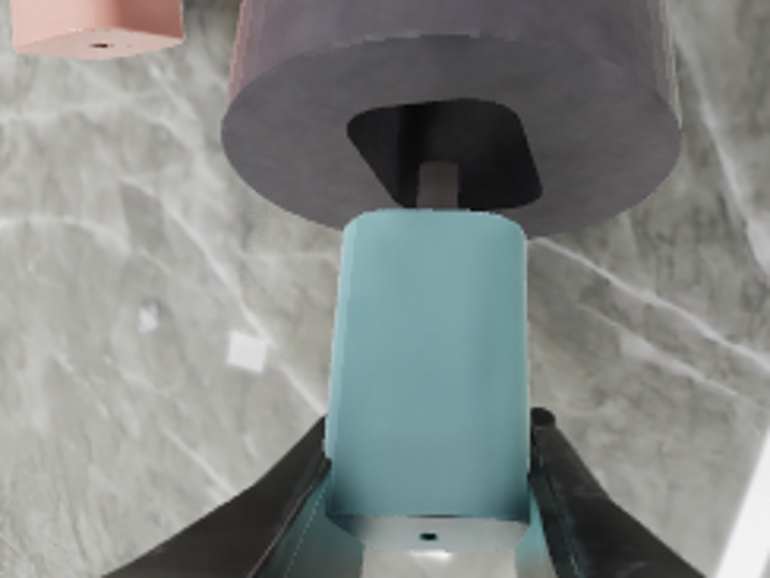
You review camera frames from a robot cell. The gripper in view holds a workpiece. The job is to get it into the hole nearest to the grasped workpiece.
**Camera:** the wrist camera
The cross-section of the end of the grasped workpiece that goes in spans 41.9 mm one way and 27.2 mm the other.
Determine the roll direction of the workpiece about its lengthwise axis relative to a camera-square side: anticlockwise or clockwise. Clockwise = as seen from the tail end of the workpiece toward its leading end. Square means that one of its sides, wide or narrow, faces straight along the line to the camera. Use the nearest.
Anticlockwise

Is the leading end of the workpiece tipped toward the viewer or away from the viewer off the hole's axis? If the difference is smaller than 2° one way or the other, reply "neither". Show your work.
If it were straight, the workpiece would be seen about 65° from end-on
It's seen about 60° from end-on
Its tail end leans 65 - 60 = 5° toward the viewer, so its leading end points away from the viewer
=> Away

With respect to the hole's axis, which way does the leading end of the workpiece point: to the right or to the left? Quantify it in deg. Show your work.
Leading end at (440, 183)
50 mm back along its center line: (429, 480)
If it were straight, that would be at (434, 484)
The difference has a component of 4.9 px to the left
At about 6.68 px/mm, that's 4.9 / 6.68 = 0.7 mm
Its tail end leans asin(0.7 / 50) = 1° that way, so its leading end points to the right
=> 1° right

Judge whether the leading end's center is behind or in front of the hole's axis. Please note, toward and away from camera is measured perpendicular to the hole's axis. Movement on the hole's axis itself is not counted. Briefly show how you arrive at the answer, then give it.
Leading end at (440, 183), hole at (450, 163)
Gap along the axis ≈ 6.5 mm
Pushed straight in, it lands at (440, 148)
Its miss has a component of 14.9 px toward the viewer
Scale that way ≈ 2.58 px/mm
Offset = 14.9 / 2.58 = 5.8 mm
=> In front

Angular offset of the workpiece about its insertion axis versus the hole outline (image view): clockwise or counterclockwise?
clockwise

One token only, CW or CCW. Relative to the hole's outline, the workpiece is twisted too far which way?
CW

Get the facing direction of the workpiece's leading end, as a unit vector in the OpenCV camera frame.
[0.01, -0.92, 0.39]
